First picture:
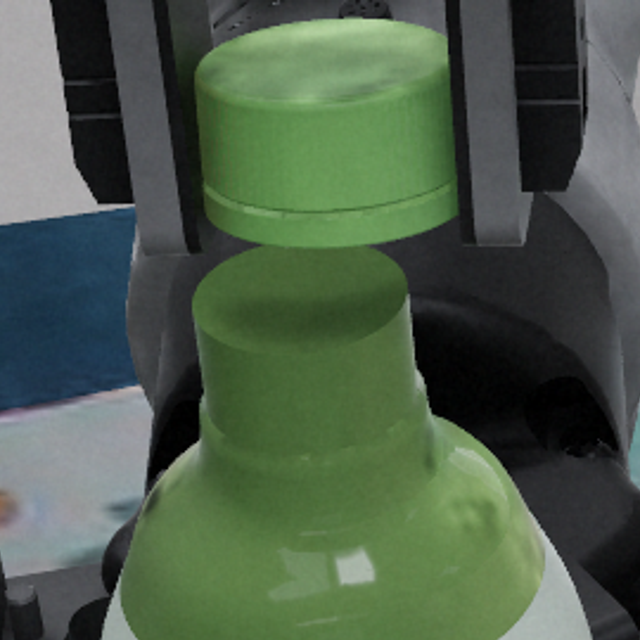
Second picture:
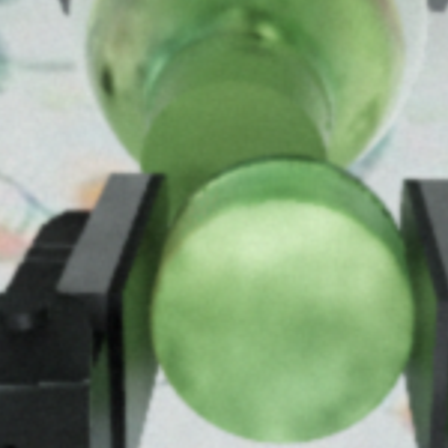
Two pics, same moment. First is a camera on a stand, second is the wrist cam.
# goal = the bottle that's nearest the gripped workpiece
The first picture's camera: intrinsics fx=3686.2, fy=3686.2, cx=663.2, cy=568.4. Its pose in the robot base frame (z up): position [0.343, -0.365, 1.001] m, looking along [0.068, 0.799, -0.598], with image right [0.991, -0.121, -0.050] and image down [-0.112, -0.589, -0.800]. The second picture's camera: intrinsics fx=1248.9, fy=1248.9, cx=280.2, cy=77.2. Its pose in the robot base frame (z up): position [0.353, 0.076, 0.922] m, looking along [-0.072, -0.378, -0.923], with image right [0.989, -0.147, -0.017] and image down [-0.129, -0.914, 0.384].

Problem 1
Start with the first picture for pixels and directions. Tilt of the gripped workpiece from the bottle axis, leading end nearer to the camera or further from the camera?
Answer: Nearer

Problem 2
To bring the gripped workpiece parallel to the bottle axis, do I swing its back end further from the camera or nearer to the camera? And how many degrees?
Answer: Nearer, 10.2°

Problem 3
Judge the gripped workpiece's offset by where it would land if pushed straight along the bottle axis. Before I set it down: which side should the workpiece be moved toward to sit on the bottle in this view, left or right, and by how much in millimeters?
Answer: Left, 5.9 millimeters

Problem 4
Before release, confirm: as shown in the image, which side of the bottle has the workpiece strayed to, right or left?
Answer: Right

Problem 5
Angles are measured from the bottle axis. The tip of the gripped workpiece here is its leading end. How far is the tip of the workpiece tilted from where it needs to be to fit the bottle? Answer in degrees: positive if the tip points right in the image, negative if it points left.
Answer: -1.9°

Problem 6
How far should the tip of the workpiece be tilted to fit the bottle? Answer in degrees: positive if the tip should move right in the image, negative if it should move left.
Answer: +1.9°

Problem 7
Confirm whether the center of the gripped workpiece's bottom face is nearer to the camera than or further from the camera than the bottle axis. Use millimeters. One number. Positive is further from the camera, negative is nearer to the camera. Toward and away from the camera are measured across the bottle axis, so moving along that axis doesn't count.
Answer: -7.1
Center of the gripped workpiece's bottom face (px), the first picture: [340, 200]
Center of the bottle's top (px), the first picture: [300, 294]
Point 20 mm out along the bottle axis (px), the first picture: [280, 145]
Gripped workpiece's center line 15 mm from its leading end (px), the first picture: [329, 72]
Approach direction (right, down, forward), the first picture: [0.05, 0.80, 0.60]
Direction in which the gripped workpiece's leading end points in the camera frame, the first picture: [0.04, 0.89, 0.44]
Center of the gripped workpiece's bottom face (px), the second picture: [284, 271]
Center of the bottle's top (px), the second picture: [234, 168]
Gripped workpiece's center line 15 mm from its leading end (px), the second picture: [282, 319]
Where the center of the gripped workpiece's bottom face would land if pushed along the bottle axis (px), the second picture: [285, 208]
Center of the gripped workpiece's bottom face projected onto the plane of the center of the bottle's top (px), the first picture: [354, 321]
